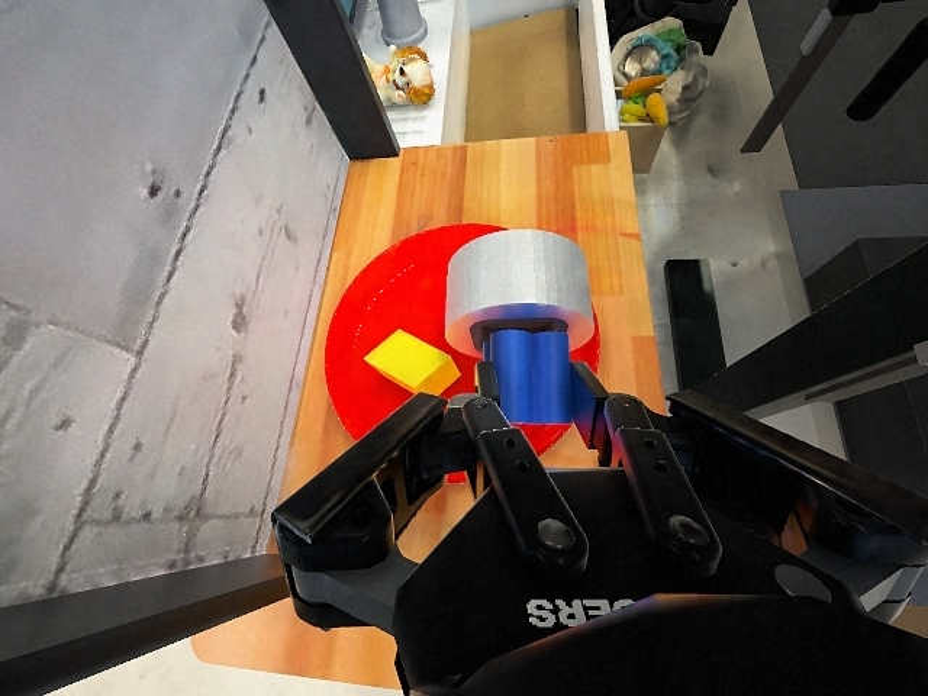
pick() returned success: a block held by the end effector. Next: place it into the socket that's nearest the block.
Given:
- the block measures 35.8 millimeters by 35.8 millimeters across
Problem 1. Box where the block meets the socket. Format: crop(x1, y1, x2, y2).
crop(410, 230, 610, 430)
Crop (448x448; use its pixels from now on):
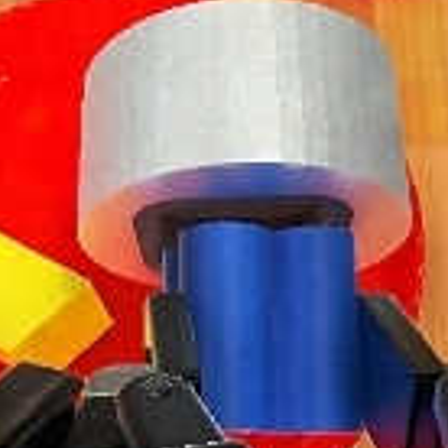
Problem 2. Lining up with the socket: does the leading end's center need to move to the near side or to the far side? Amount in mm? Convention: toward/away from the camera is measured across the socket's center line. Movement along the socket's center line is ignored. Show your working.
Leading end at (254, 244), socket at (240, 240)
Gap along the axis ≈ 4.7 mm
Pushed straight in, it lands at (253, 224)
Its miss has a component of 16.2 px to the near side
Scale that way ≈ 1.78 px/mm
Offset = 16.2 / 1.78 = 9.1 mm
Answer: far side, 9.1 mm
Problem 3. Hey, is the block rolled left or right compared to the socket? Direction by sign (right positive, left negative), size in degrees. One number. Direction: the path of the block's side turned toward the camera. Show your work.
Across its leading end, its midline runs from (171, 241) to (334, 247)
Matched to the socket, that would run from (169, 246) to (340, 242)
So it's rolled about 15° right
Answer: 15
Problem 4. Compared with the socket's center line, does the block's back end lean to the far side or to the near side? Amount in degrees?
far side, 9°
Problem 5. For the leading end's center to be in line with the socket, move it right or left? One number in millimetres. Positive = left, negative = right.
2.8
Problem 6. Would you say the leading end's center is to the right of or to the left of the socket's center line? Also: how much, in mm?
right, 2.8 mm
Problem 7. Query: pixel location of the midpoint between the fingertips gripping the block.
(264, 333)
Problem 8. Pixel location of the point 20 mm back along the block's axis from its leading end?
(256, 338)
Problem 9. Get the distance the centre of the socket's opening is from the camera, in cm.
19.4 cm
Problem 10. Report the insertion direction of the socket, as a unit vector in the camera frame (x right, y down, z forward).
[0.02, -0.93, 0.36]
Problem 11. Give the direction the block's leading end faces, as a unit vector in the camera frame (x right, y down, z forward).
[0.01, -0.98, 0.20]
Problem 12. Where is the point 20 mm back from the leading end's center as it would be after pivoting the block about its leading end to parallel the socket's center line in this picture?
(257, 335)
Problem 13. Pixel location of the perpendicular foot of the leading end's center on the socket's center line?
(241, 260)
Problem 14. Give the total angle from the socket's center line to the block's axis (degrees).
9°
